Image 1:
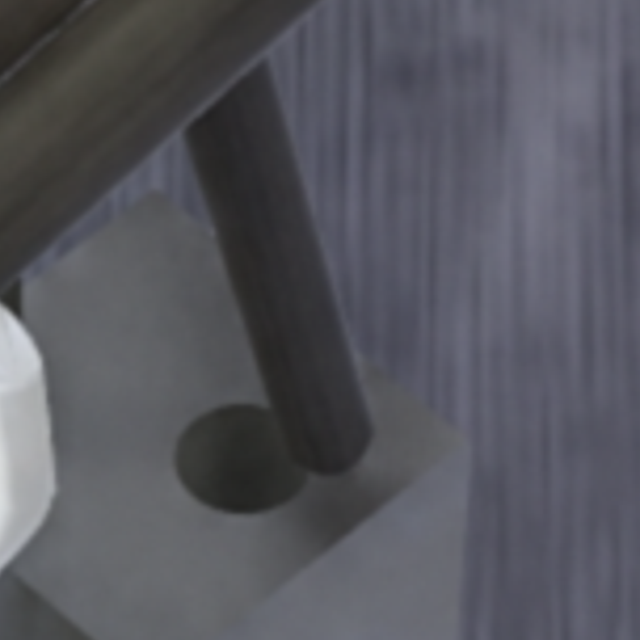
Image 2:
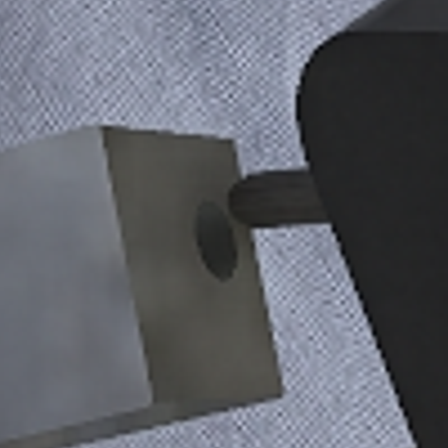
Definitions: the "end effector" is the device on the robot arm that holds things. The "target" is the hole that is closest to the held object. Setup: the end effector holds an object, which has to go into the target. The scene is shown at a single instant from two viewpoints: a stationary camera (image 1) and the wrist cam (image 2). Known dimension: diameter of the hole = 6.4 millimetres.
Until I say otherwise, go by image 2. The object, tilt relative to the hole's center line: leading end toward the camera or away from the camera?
Away

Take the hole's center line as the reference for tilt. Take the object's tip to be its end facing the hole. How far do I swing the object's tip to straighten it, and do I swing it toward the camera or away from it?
9°, toward the camera

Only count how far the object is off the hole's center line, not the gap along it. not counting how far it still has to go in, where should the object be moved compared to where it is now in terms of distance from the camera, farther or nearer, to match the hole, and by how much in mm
nearer, 3.4 mm
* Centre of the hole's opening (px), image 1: (243, 459)
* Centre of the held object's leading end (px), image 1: (333, 450)
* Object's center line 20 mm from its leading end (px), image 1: (254, 190)
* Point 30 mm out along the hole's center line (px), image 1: (257, 45)
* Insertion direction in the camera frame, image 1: [0.03, 0.58, 0.81]
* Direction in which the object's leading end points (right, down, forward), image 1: [0.23, 0.56, 0.79]
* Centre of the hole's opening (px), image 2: (216, 240)
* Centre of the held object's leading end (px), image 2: (239, 202)
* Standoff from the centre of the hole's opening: 1.0 mm
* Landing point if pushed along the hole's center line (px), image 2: (227, 205)
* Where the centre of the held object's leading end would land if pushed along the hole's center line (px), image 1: (332, 463)
